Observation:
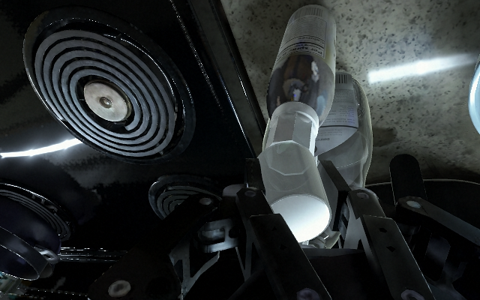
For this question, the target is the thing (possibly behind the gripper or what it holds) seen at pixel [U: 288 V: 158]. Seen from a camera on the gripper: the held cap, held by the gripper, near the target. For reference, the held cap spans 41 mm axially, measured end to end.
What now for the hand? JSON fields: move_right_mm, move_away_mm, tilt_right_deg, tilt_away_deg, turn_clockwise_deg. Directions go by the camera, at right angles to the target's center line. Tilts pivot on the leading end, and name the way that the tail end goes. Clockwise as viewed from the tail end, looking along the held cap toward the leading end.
{"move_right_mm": 1.1, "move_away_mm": 1.3, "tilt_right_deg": -14, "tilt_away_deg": 10, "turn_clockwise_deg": 0}

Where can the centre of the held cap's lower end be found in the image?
(284,168)

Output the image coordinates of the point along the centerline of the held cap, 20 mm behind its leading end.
(289,191)

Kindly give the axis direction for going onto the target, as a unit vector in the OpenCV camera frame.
[0.23, -0.66, 0.72]

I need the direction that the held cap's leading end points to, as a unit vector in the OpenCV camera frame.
[-0.02, -0.55, 0.84]

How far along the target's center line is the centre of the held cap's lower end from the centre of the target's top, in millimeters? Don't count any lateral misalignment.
10 mm

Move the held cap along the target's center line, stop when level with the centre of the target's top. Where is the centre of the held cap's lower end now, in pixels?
(286,156)
